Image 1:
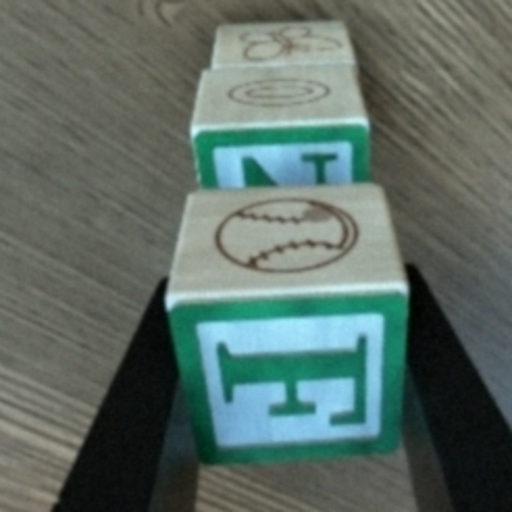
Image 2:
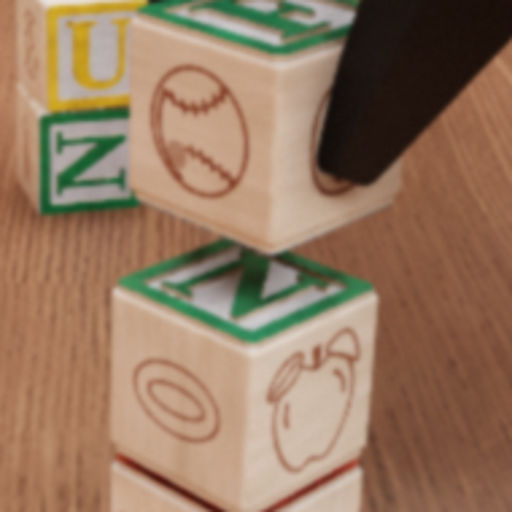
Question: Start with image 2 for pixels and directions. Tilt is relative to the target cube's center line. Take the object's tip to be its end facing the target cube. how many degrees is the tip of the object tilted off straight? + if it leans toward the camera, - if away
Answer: -2°
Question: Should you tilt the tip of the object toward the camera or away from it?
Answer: toward
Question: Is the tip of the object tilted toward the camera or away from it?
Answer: away
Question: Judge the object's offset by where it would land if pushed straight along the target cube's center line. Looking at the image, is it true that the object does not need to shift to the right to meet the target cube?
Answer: Yes
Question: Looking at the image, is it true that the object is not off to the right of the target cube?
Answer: No
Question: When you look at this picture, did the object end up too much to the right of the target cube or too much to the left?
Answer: right
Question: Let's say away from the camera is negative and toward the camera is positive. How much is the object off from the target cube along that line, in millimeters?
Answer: -2.9 mm
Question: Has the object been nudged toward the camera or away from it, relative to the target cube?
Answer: Away from it
